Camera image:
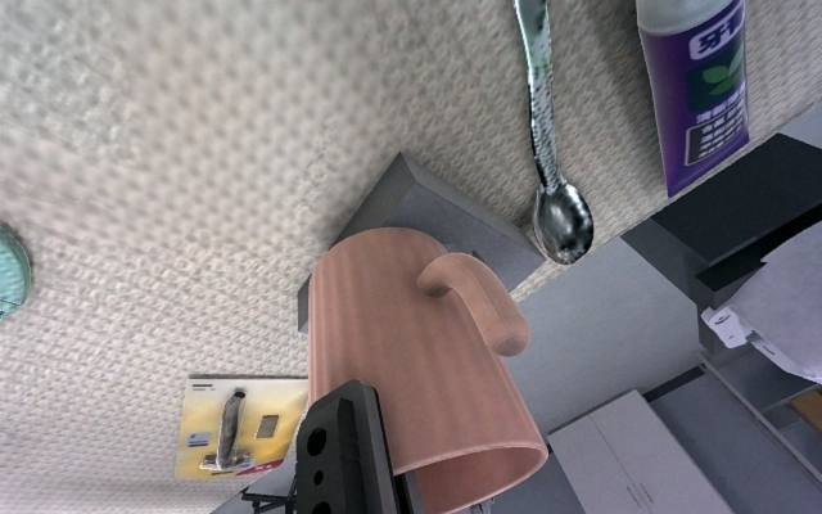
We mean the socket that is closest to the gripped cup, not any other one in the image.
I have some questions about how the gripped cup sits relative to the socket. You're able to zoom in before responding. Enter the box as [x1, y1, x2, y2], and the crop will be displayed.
[130, 24, 620, 514]
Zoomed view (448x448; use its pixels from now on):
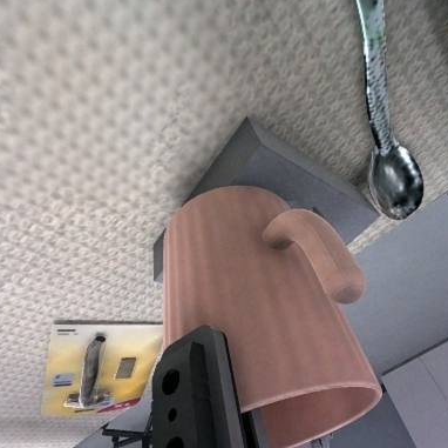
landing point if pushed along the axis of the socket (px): x=230, y=233
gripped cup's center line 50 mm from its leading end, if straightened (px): x=252, y=311
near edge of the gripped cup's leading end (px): x=211, y=188
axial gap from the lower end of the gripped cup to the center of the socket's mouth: 1.1 mm
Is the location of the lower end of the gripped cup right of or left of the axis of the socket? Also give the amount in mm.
left, 20.8 mm
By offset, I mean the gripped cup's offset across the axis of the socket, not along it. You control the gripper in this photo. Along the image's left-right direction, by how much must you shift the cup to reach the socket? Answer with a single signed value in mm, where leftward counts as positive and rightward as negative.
-20.8 mm
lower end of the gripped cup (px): x=231, y=235
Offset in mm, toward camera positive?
24.9 mm
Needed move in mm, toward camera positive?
-24.9 mm
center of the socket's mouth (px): x=271, y=248
